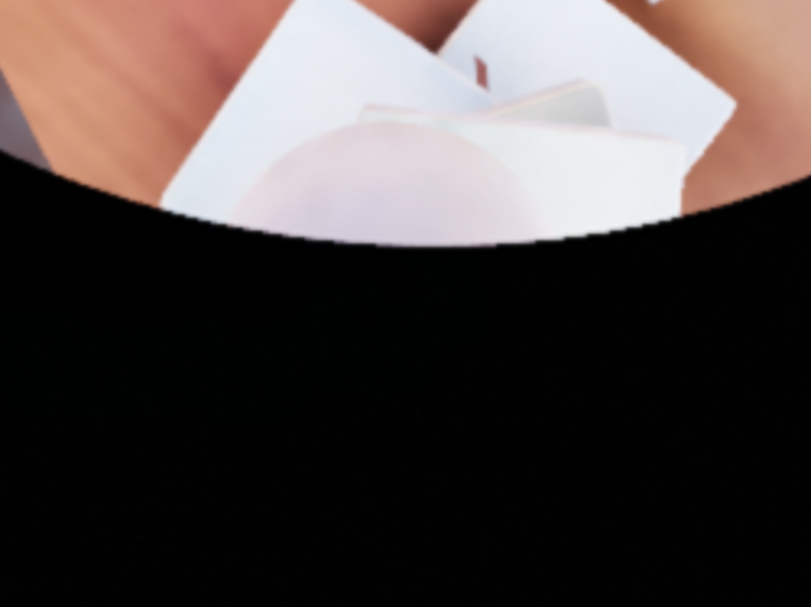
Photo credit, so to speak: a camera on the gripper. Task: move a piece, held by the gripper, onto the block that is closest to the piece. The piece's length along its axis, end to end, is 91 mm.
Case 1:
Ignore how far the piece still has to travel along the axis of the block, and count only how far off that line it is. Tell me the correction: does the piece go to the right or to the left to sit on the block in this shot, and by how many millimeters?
To the right, 10.2 millimeters
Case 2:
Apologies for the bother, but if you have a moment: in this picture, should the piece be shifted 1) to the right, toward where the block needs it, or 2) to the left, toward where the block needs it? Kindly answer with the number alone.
1
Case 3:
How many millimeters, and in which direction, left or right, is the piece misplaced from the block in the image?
10.2 mm, left
